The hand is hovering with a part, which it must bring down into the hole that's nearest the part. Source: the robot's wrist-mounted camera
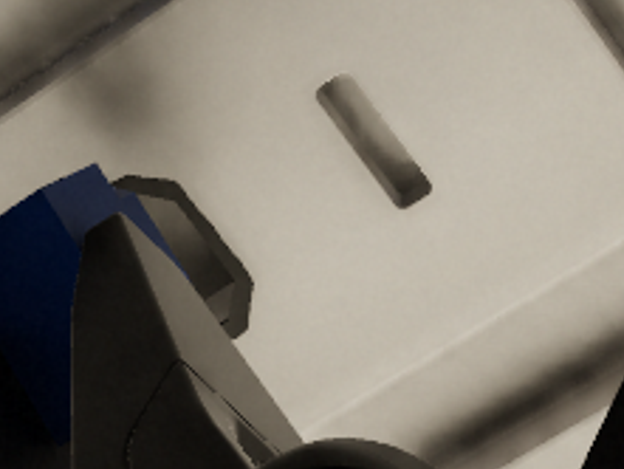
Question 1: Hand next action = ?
Swing the part's rear end 13° right and 9° away from the camera, pivoting on its leading end. Shift the part 3.5 mm right and 4.5 mm away from the camera. Then push it straight in.
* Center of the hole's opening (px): (169, 263)
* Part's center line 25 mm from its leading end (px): (51, 316)
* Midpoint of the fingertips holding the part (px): (65, 301)
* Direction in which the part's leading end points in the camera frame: [0.29, -0.02, 0.96]
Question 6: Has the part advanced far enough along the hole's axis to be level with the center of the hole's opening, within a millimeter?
No
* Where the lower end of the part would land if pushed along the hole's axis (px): (152, 217)
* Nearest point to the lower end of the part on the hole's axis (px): (154, 310)
